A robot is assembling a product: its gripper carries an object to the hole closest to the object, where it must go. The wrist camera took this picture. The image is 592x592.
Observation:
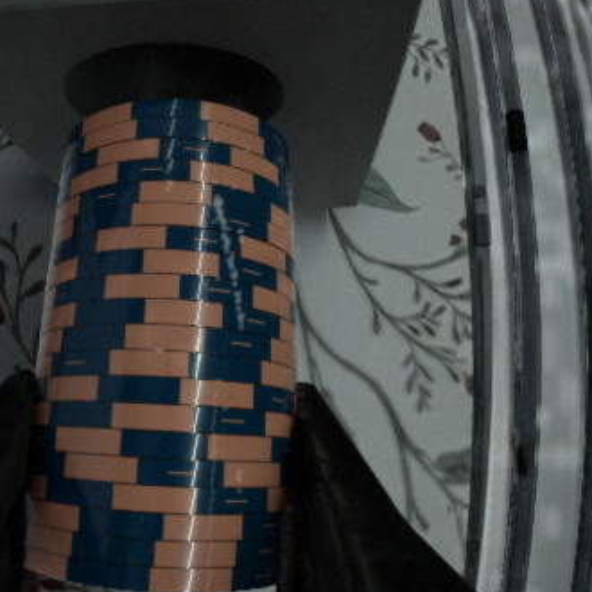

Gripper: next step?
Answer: Swing the object's tail end 9 deg away from the camera, pivoting on its leading end. Shift the object 1.3 mm left and 0.9 mm away from the camera. Then push it straight in.
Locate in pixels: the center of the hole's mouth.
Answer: (173, 98)
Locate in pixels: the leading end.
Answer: (177, 160)
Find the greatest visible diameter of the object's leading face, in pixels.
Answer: 225 px
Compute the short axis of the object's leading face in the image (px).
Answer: 108 px
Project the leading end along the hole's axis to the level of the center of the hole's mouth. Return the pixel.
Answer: (180, 96)
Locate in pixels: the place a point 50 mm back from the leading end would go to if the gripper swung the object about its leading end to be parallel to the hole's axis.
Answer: (164, 451)
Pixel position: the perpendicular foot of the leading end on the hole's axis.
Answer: (170, 162)
